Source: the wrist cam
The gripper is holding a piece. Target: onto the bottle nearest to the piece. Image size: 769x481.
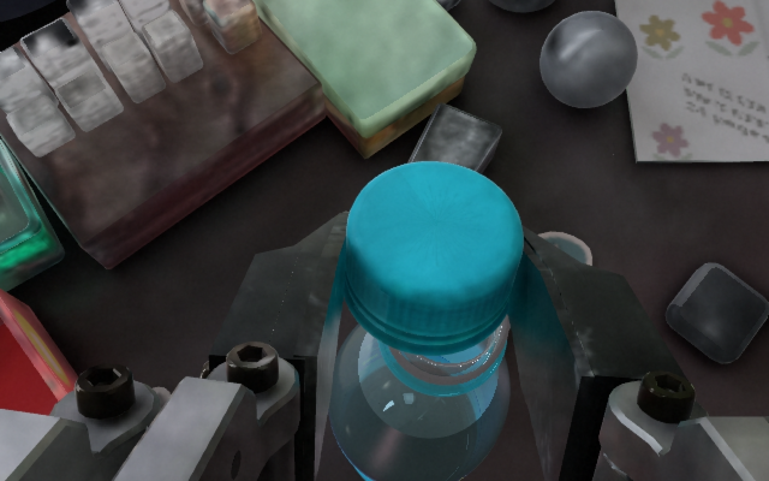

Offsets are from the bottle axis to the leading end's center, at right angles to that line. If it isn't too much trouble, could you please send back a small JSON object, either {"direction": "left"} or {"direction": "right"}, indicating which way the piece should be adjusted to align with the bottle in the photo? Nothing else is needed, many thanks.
{"direction": "right"}

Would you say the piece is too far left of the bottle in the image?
Yes

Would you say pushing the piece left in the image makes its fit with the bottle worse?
Yes

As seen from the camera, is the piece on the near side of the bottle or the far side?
far

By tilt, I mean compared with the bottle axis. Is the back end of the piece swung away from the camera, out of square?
Yes

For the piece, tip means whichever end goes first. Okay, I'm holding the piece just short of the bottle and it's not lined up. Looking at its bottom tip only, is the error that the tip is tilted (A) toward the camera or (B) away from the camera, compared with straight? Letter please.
A

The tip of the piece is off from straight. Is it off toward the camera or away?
toward
